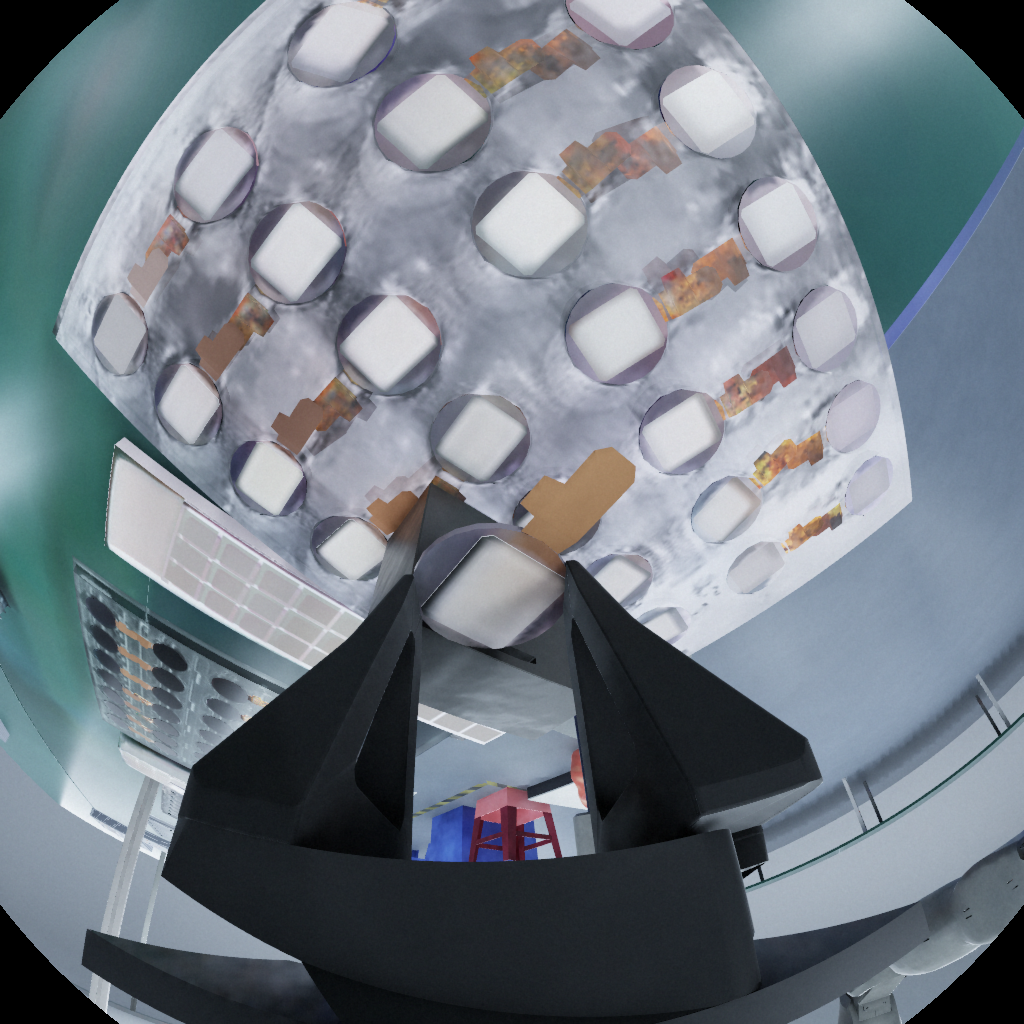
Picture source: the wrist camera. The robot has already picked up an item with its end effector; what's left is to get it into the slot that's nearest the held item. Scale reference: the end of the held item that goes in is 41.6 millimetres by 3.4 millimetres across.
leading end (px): [450, 637]
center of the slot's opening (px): [486, 640]
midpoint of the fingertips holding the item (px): [490, 584]
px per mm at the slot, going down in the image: 3.0
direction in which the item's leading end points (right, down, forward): [-0.58, 0.70, 0.41]
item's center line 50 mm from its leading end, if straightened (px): [567, 521]
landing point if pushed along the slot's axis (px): [438, 648]
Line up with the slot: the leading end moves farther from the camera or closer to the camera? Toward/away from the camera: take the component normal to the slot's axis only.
farther
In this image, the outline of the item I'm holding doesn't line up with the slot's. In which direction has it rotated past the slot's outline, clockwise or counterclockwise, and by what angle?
Clockwise, 2°.
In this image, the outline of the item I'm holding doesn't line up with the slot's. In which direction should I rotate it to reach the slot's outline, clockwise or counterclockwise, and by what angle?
Counterclockwise, 2°.
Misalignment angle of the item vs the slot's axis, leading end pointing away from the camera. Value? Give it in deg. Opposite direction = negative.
0
